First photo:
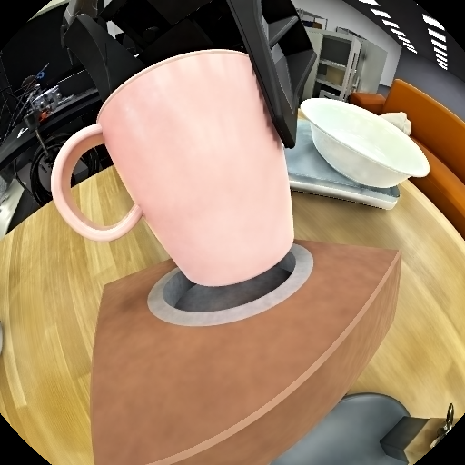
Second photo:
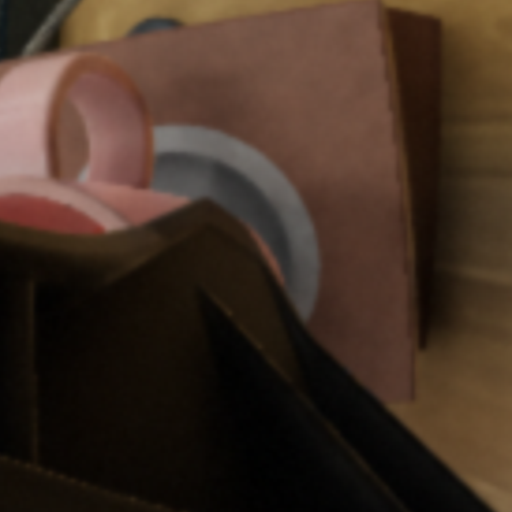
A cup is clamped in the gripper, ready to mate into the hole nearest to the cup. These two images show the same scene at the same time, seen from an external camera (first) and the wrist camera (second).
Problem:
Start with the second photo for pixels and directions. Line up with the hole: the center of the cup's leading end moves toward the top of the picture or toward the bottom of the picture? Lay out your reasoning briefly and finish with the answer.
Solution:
Leading end at [191, 302], hole at [181, 262]
Gap along the axis ≈ 4.7 mm
Pushed straight in, it lands at [197, 296]
Its miss has a component of 31.8 px toward the bottom of the picture
Scale that way ≈ 3.91 px/mm
Offset = 31.8 / 3.91 = 8.1 mm
Answer: Up
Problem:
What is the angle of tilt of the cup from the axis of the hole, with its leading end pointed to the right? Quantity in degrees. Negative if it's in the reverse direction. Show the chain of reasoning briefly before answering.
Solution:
Leading end at [191, 302]
10 mm back along its center line: [173, 310]
If it were straight, that would be at [177, 317]
The difference has a component of 4.2 px to the left
At about 4.27 px/mm, that's 4.2 / 4.27 = 1.0 mm
Its back end leans asin(1.0 / 10) = 6° that way, so its leading end points to the right
Answer: 6
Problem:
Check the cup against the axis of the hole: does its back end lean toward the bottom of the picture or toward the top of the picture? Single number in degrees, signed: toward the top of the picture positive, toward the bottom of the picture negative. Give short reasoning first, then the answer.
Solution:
Leading end at [191, 302]
10 mm back along its center line: [173, 310]
If it were straight, that would be at [177, 317]
The difference has a component of 5.8 px toward the top of the picture
At about 4.13 px/mm, that's 5.8 / 4.13 = 1.4 mm
Its back end leans asin(1.4 / 10) = 8° that way, so its leading end points toward the bottom of the picture
Answer: 8
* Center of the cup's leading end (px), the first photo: [238, 251]
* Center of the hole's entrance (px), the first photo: [227, 271]
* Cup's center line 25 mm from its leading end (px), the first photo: [216, 195]
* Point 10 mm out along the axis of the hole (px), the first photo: [220, 247]
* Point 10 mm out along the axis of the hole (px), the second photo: [167, 274]
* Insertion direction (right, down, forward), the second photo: [0.36, -0.20, 0.91]
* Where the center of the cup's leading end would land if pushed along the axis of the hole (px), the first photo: [241, 261]
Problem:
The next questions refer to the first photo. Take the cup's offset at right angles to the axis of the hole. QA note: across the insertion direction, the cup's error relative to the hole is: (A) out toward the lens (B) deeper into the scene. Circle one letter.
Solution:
B
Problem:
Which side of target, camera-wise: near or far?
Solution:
Far.
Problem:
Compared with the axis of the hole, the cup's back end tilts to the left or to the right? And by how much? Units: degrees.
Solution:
Left, 6°
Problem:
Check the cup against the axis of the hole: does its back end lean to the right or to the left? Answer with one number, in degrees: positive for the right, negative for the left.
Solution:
-6
